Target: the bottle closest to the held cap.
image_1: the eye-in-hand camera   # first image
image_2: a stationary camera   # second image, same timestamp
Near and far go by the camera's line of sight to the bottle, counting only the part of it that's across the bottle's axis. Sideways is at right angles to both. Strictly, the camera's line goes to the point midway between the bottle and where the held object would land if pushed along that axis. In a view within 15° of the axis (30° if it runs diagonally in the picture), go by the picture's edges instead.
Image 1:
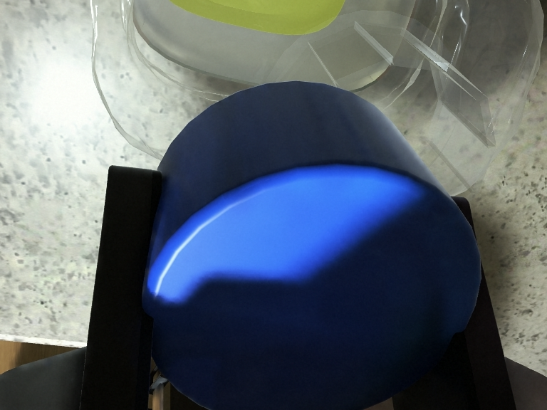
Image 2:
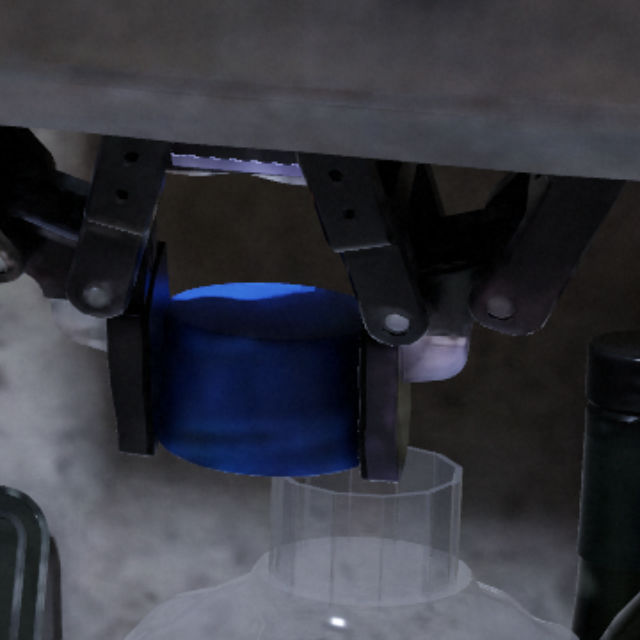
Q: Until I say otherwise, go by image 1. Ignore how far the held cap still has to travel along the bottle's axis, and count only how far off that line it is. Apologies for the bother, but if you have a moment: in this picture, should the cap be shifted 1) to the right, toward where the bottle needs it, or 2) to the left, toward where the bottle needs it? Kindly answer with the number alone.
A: 1
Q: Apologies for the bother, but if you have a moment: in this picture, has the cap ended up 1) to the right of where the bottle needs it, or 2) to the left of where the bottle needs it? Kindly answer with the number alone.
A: 2
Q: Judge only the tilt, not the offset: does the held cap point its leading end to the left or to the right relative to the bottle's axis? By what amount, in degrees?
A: left, 0.4°
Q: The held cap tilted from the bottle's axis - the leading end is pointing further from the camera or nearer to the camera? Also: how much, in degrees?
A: nearer, 1.3°
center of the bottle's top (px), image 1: (391, 163)
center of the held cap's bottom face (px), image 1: (284, 204)
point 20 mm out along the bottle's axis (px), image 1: (436, 228)
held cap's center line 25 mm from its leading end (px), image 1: (318, 312)
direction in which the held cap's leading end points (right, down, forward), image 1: [-0.15, -0.53, 0.83]
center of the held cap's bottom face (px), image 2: (268, 444)
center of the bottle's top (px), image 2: (367, 468)
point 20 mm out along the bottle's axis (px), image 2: (371, 366)
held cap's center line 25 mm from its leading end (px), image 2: (274, 316)
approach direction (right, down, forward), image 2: [-0.02, 0.97, 0.24]
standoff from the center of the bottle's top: 5.3 mm
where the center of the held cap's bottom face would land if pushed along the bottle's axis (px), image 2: (267, 471)
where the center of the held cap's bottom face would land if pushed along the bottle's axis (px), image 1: (279, 187)
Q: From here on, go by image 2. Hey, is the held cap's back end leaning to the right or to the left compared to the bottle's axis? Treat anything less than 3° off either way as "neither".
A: neither
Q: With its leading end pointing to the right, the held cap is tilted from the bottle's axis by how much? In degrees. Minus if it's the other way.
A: -1.0
